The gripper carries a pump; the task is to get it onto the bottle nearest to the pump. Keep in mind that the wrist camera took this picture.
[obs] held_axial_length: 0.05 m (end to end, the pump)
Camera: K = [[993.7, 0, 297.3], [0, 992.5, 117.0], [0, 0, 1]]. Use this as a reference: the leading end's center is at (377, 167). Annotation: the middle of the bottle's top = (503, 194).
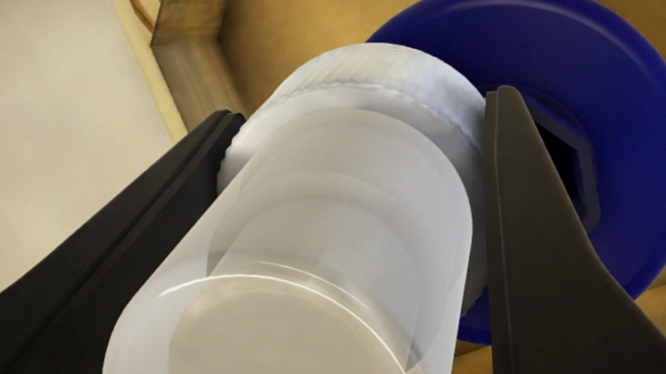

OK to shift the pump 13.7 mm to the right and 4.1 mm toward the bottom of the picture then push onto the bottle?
Not yet. Tilt the pump's rear end 2.1 degrees to the right and 9.3 degrees toward the top of the picture, pivoting on its leading end. Then make that move, and guide it straight on.

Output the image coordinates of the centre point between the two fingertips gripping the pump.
(359, 121)

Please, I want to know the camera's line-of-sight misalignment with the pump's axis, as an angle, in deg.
19.8 degrees

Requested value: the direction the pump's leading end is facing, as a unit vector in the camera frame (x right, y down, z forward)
[0.22, -0.26, 0.94]

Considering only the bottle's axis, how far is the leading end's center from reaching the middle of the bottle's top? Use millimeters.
Unclear from nearly end-on: about 0 to 13 mm. A side view would settle it.

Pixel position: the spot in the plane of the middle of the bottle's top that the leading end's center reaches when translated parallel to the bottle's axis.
(385, 156)

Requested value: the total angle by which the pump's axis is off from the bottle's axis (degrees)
9.6 degrees
